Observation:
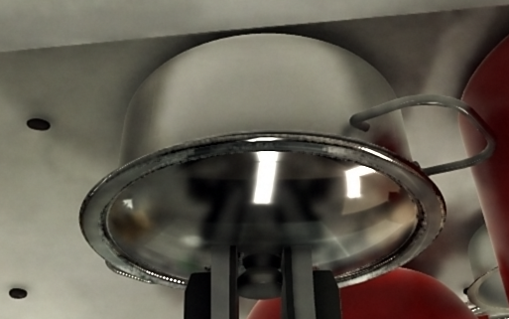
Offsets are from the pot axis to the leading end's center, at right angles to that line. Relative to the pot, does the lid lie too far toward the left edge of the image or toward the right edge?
It lies too far toward the left edge.
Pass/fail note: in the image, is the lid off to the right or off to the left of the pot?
Off to the left
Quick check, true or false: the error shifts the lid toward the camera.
True
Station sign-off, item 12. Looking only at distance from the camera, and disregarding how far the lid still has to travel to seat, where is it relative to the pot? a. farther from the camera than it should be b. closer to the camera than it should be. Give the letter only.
b
